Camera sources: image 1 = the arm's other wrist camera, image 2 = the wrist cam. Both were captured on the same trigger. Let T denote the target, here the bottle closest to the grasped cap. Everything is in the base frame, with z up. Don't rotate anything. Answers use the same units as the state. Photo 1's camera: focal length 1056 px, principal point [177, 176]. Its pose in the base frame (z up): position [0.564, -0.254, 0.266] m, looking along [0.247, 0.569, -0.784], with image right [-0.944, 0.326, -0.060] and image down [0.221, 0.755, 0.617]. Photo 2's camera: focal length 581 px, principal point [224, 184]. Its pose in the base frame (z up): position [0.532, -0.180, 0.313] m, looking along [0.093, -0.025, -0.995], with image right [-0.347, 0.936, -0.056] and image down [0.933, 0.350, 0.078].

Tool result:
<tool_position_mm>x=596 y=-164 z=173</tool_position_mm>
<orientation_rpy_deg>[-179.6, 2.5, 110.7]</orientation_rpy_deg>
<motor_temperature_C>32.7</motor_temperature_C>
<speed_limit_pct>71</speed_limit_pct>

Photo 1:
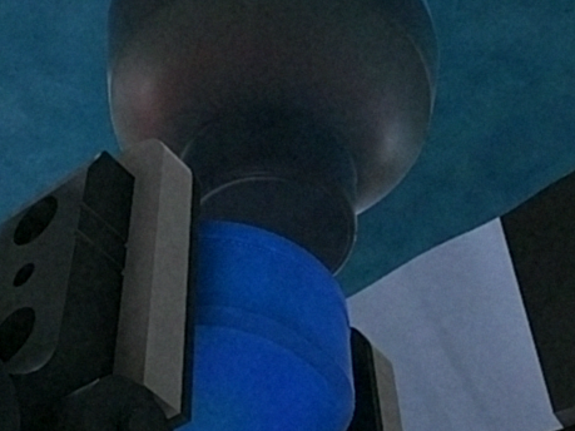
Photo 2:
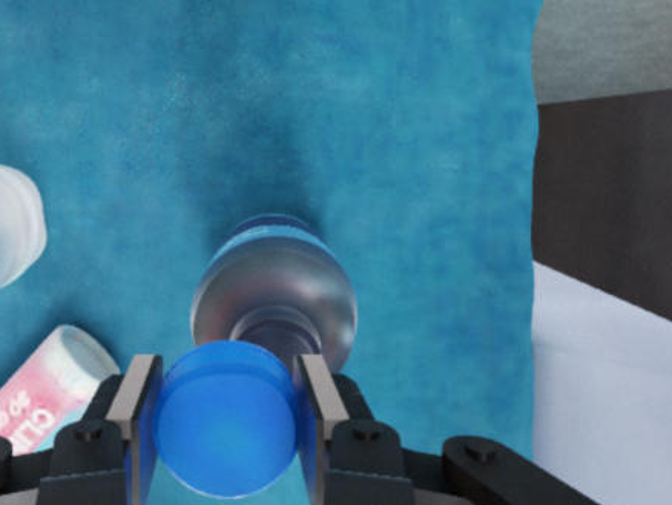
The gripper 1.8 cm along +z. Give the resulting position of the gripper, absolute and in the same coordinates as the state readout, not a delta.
x=596 y=-164 z=191

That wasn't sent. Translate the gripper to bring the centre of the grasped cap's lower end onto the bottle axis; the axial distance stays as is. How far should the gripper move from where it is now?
x=-3 y=13 z=0
